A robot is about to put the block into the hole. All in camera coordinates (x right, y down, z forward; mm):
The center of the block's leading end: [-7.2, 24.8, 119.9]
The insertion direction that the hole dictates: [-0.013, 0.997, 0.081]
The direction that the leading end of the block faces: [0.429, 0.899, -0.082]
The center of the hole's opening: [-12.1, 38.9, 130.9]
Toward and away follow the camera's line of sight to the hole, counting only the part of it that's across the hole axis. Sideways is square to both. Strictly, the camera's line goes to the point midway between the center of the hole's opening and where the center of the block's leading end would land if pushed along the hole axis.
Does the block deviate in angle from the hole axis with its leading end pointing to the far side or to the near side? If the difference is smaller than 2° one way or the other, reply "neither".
Near side

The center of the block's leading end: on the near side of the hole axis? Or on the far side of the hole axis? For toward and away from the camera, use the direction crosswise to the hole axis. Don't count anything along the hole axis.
Near side

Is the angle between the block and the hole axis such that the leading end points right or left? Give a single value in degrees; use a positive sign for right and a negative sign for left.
25

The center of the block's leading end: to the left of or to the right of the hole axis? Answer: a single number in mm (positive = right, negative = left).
3.9
